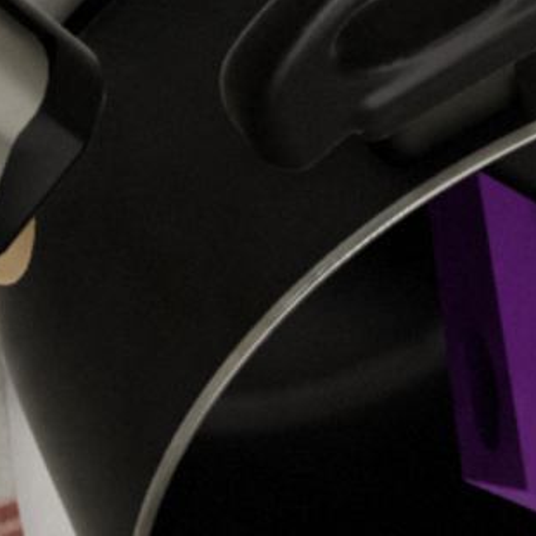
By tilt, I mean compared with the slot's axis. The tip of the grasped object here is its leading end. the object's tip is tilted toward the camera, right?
no
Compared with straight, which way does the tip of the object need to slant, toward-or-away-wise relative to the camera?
Toward the camera
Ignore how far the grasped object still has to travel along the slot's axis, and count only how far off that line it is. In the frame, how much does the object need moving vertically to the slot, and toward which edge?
11.9 mm, toward the top edge
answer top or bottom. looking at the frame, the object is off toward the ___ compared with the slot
bottom
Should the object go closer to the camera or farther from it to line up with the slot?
Farther
